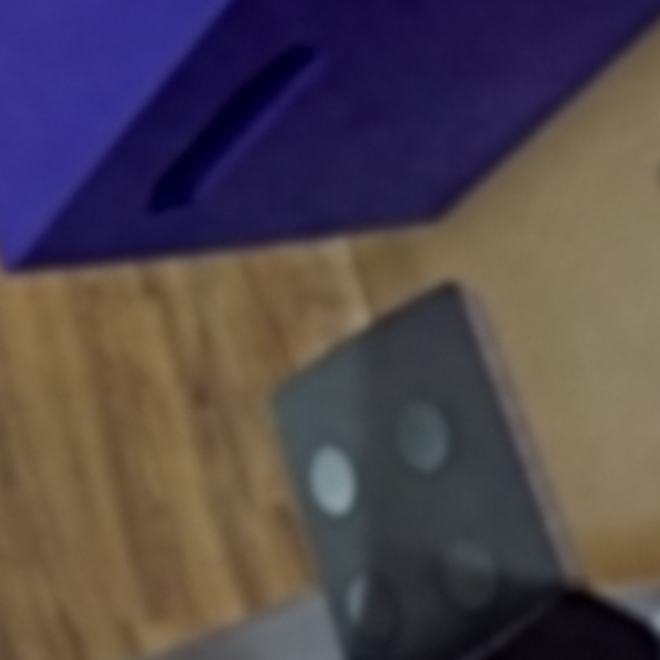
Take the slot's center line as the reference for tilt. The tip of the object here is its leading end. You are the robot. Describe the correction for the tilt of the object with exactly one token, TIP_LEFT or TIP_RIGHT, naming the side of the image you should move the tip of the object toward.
TIP_LEFT
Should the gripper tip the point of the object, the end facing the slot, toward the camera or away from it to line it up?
Toward the camera
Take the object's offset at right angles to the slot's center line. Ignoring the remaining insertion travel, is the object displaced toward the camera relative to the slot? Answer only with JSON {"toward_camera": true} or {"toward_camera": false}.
{"toward_camera": false}
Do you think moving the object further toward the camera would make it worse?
No
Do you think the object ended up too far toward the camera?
No
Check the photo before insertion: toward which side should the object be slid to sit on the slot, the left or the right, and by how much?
The left, 3 mm
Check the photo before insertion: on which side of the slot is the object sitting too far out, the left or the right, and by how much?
The right, 3 mm
